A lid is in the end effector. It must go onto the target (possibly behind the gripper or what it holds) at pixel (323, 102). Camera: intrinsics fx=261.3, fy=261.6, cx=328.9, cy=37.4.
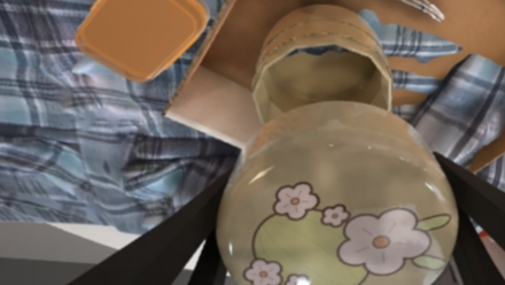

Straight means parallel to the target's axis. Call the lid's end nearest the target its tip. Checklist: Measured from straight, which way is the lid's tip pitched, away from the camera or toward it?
The tip is pitched 12° away from the camera.
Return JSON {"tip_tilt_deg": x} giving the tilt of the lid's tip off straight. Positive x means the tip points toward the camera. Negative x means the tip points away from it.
{"tip_tilt_deg": -12}
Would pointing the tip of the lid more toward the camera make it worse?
No
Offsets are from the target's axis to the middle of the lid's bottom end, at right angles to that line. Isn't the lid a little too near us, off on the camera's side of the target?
No
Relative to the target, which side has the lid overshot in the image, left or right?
Right
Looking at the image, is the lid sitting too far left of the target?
No
